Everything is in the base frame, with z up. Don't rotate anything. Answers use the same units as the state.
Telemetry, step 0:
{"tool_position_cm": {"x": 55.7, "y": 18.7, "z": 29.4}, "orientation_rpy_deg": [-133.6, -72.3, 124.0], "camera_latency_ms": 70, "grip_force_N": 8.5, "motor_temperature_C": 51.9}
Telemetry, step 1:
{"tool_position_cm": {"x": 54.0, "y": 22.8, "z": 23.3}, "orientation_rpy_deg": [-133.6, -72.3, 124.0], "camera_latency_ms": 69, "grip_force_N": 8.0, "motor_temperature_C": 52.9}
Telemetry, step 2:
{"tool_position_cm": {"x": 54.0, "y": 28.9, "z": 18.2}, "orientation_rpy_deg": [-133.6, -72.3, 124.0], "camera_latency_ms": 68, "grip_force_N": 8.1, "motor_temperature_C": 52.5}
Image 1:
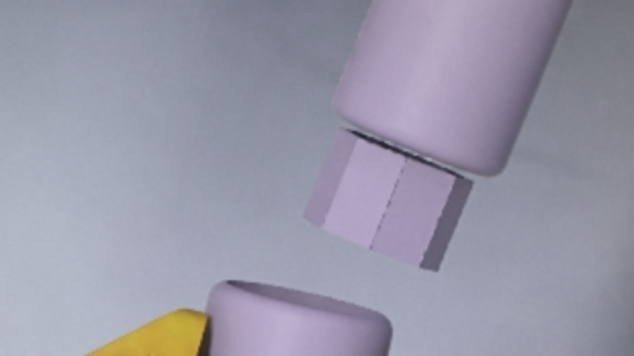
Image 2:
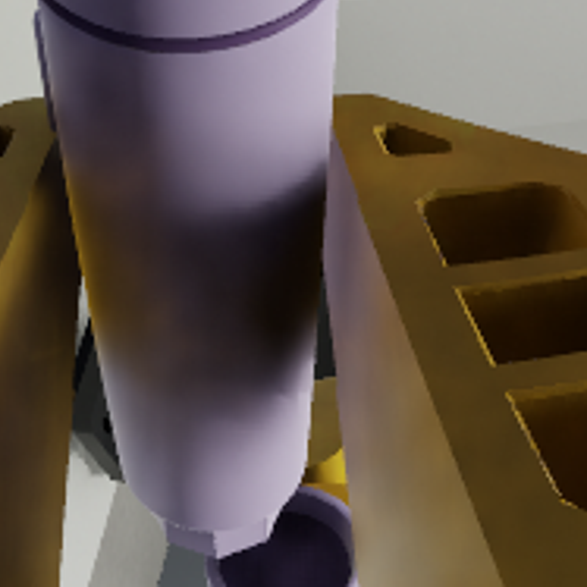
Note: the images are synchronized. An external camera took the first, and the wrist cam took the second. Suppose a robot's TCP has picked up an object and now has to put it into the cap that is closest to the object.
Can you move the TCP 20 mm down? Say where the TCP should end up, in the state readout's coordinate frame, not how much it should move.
{"x": 54.0, "y": 28.9, "z": 16.2}
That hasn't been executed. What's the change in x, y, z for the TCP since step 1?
{"x": 0.0, "y": 6.1, "z": -5.1}
